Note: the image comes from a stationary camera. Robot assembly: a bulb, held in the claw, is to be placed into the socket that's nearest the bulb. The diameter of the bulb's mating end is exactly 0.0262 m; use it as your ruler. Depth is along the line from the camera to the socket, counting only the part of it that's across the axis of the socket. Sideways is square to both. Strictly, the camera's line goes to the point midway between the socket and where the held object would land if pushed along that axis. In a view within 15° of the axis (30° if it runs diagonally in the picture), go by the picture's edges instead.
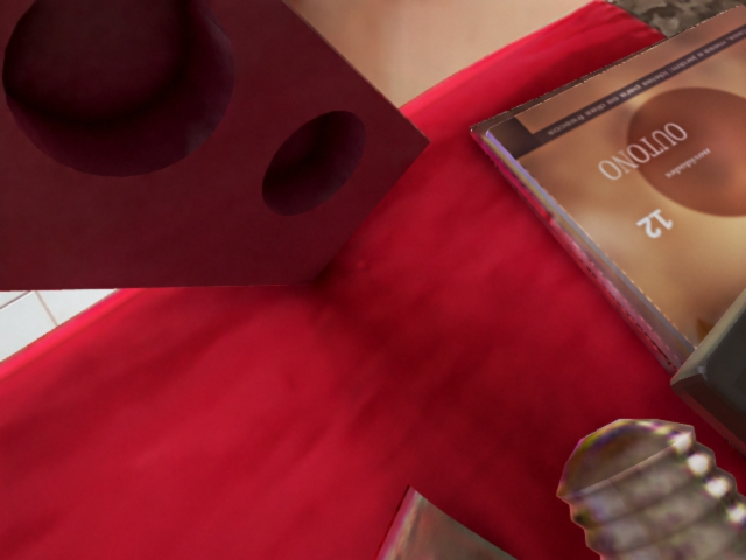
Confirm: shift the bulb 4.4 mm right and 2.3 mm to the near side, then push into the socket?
No. That move goes the wrong way. Swing the bulb's back end 11 deg right and 12 deg to the far side, pivoting on its leading end. Move the bulb 4.4 mm left and 2.3 mm to the near side. Then guide it straight in.
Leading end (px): (599, 429)
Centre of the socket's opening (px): (316, 167)
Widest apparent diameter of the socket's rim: 129 px
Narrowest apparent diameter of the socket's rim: 72 px
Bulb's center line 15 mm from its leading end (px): (657, 512)
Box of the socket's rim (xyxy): [262, 110, 365, 216]
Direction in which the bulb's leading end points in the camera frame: [-0.42, -0.78, 0.46]
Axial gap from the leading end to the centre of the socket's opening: 80.8 mm
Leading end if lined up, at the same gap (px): (583, 447)
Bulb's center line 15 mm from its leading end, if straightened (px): (667, 499)
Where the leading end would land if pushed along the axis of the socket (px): (333, 158)
